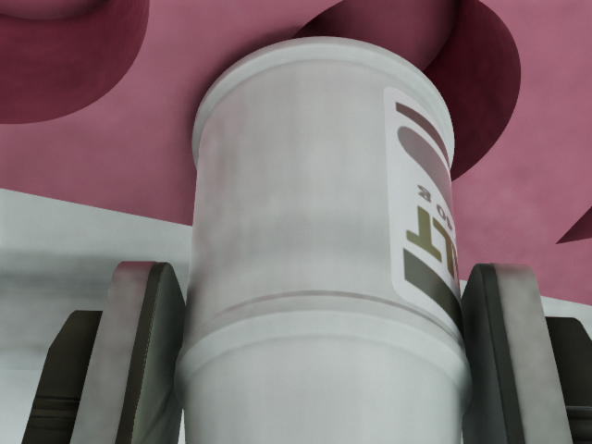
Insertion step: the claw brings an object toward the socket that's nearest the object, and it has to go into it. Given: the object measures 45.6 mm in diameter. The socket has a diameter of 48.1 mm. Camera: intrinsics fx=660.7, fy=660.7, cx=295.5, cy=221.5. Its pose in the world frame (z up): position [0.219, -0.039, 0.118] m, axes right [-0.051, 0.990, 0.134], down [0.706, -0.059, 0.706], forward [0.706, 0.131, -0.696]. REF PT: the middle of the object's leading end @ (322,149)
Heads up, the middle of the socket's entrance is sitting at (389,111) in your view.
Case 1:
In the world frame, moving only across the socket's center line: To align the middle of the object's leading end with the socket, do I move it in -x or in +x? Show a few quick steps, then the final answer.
Move right ≈ 13.5 mm, along [-0.35, 0.93, 0.00]
Move away from the camera ≈ 0.8 mm, along [0.93, 0.35, 0.00]
x: 13.5 × -0.35 + 0.8 × 0.93 = -4.0 mm
Answer: -x
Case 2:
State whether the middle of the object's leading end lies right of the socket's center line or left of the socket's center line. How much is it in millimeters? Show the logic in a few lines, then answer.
Leading end at (322,149), socket at (389,111)
Gap along the axis ≈ 4.8 mm
Pushed straight in, it lands at (317,132)
Its miss has a component of 74.8 px left
Scale that way ≈ 5.54 px/mm
Offset = 74.8 / 5.54 = 13.5 mm
Answer: 13.5 mm left
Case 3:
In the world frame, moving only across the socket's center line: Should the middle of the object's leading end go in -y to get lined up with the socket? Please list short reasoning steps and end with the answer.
Move right ≈ 13.5 mm, along [-0.35, 0.93, 0.00]
Move away from the camera ≈ 0.8 mm, along [0.93, 0.35, 0.00]
y: 13.5 × 0.93 + 0.8 × 0.35 = 12.8 mm
Answer: no
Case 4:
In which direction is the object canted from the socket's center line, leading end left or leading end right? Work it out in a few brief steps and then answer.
Leading end at (322,149)
50 mm back along its center line: (316,406)
If it were straight, that would be at (386,400)
The difference has a component of 67.7 px left
At about 7.9 px/mm, that's 67.7 / 7.9 = 8.6 mm
Its back end leans asin(8.6 / 50) = 10° that way, so its leading end points right
Answer: right
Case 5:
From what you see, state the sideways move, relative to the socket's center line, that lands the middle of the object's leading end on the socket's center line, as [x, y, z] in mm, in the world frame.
[-4.1, 12.9, 0.0]
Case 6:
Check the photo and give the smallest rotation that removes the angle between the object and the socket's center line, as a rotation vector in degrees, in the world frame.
[-10, -2, 0]
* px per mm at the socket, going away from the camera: 4.3
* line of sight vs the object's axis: 40 degrees
